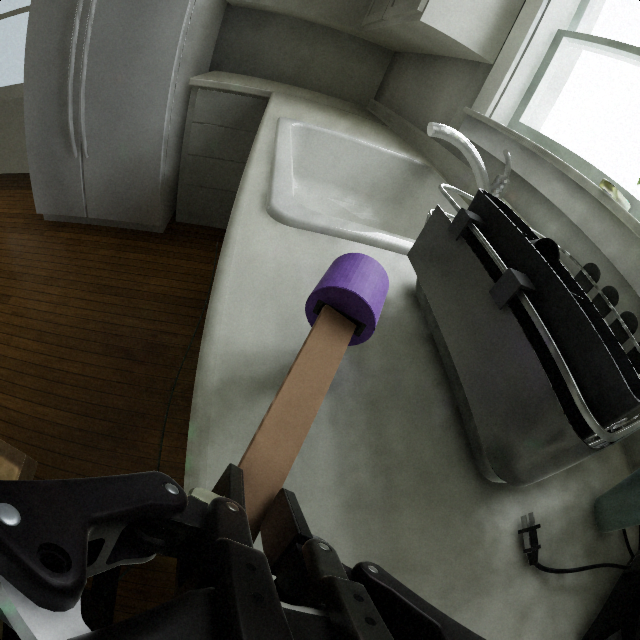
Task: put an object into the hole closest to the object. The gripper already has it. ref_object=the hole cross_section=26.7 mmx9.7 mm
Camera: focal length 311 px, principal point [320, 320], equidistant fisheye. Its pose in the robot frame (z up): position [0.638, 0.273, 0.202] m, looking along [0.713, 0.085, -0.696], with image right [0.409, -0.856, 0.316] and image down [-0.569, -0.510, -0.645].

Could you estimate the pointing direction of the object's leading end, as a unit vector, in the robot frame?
[0.97, 0.09, 0.22]

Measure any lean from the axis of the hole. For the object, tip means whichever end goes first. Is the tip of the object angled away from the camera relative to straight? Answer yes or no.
no

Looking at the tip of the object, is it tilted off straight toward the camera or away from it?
Toward

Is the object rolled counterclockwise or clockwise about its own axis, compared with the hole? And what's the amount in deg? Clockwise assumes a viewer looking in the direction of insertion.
14 deg clockwise

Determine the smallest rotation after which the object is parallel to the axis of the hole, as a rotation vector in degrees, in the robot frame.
[-1, 13, -1]

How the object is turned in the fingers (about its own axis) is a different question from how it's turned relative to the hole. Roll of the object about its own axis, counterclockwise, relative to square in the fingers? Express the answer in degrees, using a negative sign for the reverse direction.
-1

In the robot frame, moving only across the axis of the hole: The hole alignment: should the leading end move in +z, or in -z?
-z

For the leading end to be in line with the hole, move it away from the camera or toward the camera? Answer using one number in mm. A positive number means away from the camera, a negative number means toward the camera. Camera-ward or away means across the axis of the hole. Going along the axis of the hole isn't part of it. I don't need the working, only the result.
2.8

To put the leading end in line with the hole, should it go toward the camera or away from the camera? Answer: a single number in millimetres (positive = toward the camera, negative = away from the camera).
-2.8
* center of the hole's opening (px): [339, 318]
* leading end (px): [339, 316]
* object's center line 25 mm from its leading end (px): [323, 350]
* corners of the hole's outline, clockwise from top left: [321, 302], [362, 323], [355, 334], [316, 313]
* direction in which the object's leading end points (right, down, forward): [0.39, -0.74, 0.55]
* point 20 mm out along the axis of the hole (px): [327, 340]
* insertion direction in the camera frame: [0.35, -0.60, 0.72]
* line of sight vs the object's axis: 54 deg
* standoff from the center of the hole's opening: 1.4 mm
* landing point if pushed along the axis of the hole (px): [340, 315]
